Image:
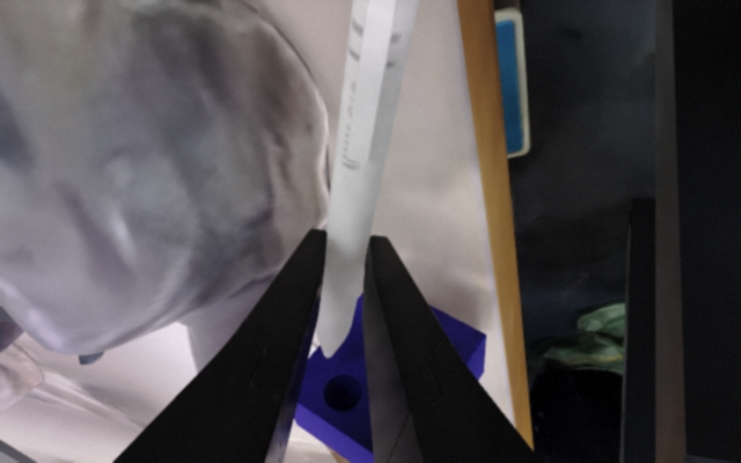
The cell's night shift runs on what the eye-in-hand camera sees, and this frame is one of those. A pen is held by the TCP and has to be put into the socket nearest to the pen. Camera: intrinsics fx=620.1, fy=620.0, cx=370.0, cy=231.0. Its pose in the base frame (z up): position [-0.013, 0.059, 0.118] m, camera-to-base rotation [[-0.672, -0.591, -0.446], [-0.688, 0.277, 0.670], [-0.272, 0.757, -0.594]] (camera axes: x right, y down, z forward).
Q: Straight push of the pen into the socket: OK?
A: No. Swing the pen's rear end 12.4 degrees to the left and 5.8 degrees further from the camera, pivoting on its leading end. Shift the pen 1.2 mm to the right and 8.3 mm nearer to the camera. Then push it straight in.
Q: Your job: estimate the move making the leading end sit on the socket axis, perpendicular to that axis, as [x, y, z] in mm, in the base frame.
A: [-3.5, -4.5, 6.2]
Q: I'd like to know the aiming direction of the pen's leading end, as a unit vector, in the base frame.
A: [-0.62, 0.78, 0.04]
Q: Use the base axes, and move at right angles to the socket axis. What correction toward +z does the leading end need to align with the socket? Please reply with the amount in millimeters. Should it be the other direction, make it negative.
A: 6.2
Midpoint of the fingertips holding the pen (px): (351,241)
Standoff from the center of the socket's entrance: 8.3 mm
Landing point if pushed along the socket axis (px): (331,370)
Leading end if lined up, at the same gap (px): (338,380)
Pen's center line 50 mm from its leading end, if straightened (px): (294,259)
